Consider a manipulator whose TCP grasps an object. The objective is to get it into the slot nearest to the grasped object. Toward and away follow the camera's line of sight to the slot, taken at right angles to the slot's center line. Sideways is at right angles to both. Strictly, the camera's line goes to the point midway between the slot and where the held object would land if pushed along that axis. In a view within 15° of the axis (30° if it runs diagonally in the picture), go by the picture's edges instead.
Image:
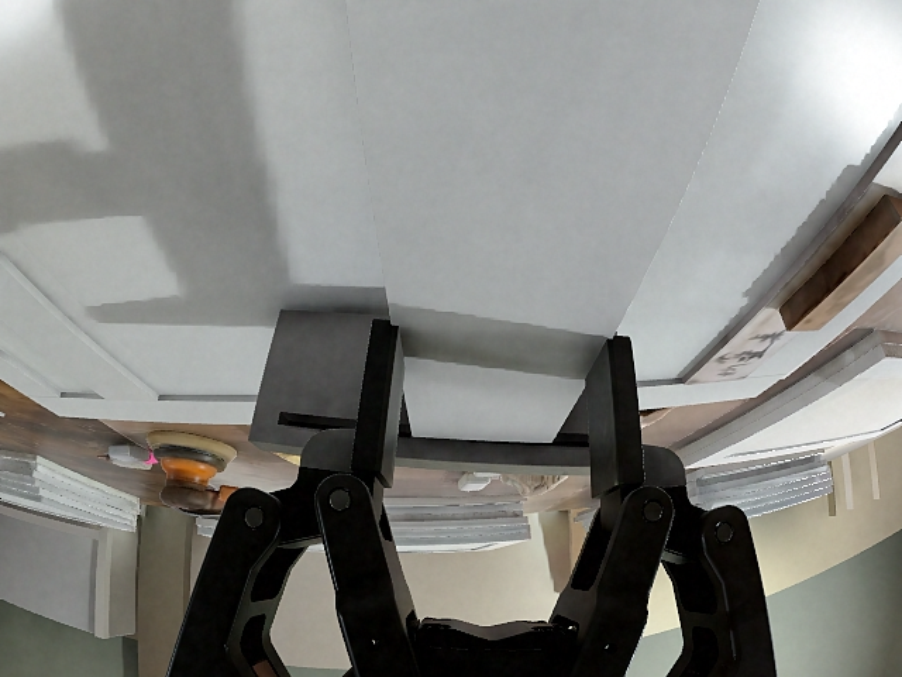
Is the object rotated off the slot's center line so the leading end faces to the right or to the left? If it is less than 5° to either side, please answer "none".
none

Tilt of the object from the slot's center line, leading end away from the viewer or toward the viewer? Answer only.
Toward

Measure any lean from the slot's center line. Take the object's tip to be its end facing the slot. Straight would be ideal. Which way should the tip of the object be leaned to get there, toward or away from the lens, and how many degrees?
Away from the lens, 3°

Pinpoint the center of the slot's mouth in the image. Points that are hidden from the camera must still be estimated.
(536, 438)

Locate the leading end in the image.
(482, 434)

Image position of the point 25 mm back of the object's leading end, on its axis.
(487, 408)

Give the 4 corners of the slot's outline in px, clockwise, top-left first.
(467, 428), (602, 434), (603, 447), (466, 442)

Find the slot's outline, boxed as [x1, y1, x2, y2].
[466, 428, 603, 447]

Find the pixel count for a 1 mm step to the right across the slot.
2.5

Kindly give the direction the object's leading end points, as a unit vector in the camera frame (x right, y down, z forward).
[-0.01, 0.54, 0.84]

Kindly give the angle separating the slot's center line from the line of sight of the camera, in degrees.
20

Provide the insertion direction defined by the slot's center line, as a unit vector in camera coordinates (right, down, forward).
[-0.02, 0.48, 0.88]

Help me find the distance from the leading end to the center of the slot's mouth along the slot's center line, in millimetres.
0.9

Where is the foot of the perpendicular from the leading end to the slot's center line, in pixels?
(537, 438)

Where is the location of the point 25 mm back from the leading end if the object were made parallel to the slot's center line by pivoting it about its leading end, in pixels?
(488, 413)

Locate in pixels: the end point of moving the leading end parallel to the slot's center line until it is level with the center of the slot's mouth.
(482, 435)
